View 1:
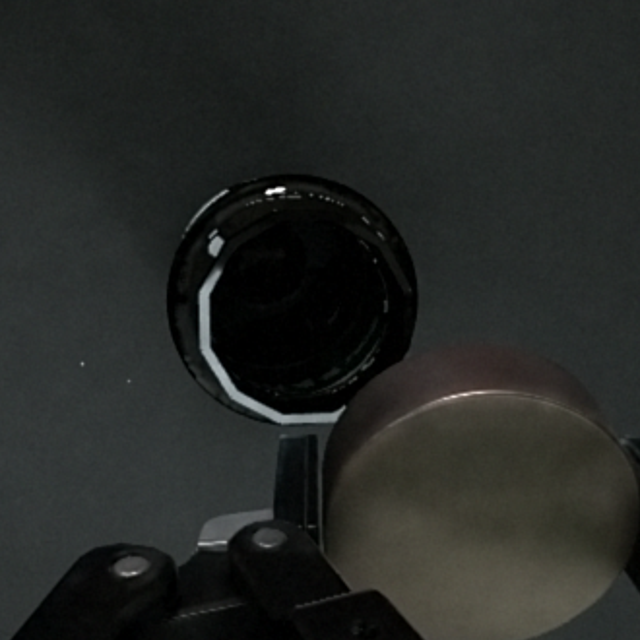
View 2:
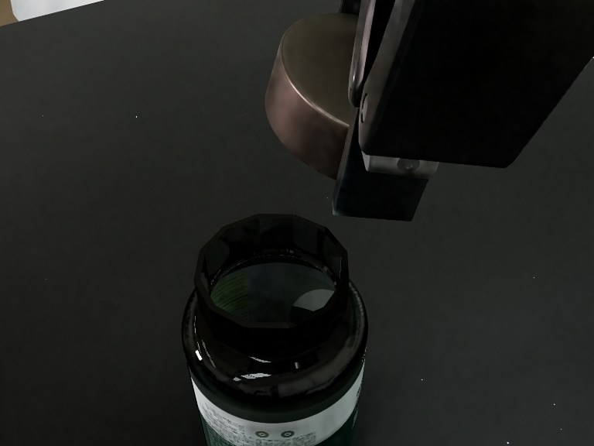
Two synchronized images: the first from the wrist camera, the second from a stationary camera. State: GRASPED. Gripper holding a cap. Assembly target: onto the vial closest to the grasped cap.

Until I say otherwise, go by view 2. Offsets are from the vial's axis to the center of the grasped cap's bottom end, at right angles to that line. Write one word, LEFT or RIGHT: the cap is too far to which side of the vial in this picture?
RIGHT

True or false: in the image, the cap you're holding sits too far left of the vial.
False

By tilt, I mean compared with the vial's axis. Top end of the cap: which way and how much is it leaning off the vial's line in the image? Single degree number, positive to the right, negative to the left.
16.1°

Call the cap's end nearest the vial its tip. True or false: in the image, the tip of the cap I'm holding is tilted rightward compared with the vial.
False

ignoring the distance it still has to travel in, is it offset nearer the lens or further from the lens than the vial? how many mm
further from the lens, 26 mm

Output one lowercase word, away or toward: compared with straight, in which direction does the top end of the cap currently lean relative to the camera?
toward
